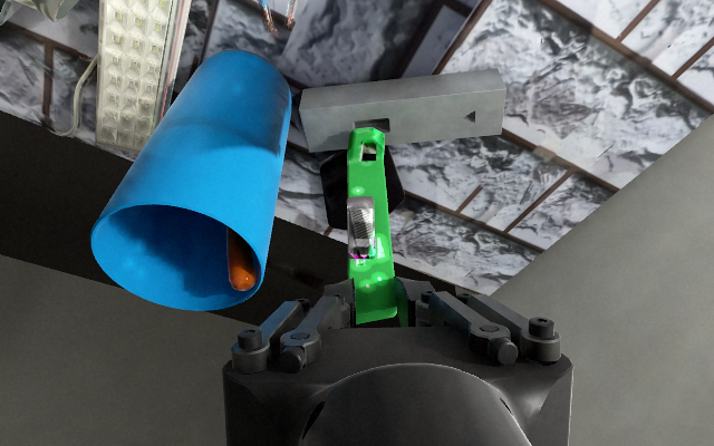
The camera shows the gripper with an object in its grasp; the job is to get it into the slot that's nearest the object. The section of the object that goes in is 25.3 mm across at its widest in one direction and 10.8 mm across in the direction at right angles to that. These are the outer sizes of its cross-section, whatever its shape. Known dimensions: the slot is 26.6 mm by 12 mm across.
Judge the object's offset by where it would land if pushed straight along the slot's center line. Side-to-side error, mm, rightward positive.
-3.8 mm

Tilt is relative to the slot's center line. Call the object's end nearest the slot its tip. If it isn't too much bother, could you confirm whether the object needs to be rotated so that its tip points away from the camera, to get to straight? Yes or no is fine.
Yes

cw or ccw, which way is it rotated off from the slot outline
cw
